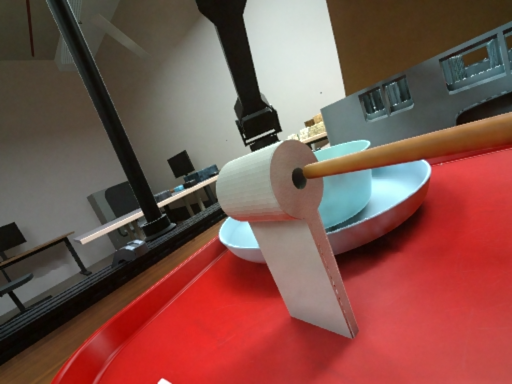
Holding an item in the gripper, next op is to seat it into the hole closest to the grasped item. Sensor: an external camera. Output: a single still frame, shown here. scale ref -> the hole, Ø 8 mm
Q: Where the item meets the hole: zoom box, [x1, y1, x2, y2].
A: [270, 130, 370, 230]
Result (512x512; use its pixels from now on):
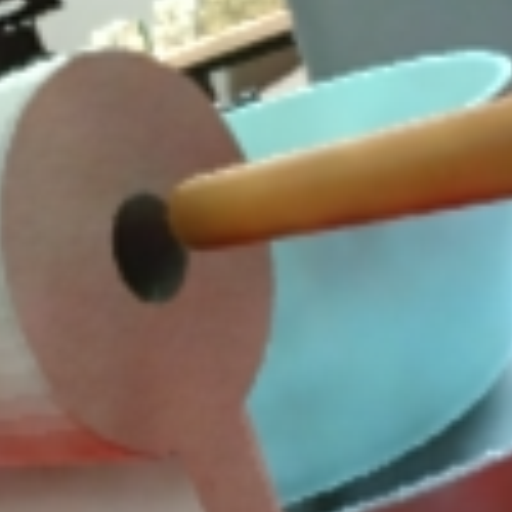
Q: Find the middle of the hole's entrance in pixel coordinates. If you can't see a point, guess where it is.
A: [150, 248]
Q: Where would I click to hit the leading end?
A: [184, 218]
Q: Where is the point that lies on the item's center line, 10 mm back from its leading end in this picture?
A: [310, 191]
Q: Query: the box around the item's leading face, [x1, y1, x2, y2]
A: [160, 181, 208, 255]
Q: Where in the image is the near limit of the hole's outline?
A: [113, 256]
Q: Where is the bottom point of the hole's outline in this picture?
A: [162, 304]
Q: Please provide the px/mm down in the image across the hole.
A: 14.3
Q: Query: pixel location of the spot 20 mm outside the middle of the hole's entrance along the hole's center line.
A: [417, 192]
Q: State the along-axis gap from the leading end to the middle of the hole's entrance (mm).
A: 2.4
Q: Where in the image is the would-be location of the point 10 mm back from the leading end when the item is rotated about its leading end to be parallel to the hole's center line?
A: [310, 190]
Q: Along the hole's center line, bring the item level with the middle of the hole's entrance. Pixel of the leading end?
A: [158, 224]
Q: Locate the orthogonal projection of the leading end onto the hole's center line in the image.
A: [177, 242]
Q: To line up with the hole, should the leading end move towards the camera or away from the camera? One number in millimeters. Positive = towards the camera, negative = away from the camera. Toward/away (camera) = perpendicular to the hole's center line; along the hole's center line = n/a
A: 1.3
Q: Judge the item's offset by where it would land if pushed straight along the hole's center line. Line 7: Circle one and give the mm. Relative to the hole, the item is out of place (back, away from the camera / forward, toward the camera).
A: Back, away from the camera, 1.3 mm
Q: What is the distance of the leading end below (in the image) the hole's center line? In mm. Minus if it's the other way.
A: -1.5
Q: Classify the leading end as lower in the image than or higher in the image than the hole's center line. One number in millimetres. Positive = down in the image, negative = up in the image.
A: -1.5
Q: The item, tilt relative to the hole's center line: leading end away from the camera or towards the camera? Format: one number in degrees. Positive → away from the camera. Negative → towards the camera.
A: 0
